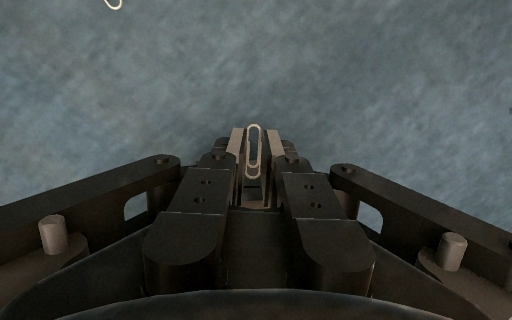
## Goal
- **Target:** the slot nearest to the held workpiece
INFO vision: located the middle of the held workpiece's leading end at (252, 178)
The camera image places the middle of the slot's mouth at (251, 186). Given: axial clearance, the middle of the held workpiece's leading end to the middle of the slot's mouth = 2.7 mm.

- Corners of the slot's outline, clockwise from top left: (242, 186), (260, 185), (261, 187), (242, 188)
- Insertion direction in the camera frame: [-0.05, 0.92, 0.38]
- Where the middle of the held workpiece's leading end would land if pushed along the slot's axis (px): (252, 183)
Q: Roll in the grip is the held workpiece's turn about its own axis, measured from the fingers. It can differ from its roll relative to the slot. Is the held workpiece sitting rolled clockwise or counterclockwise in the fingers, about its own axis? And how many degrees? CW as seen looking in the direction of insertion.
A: Can't tell exactly from this view: somewhere between 18 degrees clockwise and 11 degrees counterclockwise. I'd look again from closer, or from another side.
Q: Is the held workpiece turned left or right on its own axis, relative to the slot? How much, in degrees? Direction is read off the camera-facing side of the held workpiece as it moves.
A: Hard to tell from this view: somewhere between 20 degrees left and 10 degrees right. A closer look or another angle would help.
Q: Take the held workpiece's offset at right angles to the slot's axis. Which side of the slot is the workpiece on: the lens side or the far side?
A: the far side
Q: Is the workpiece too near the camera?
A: No
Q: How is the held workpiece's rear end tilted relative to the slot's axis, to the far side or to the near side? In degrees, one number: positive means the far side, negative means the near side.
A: 0
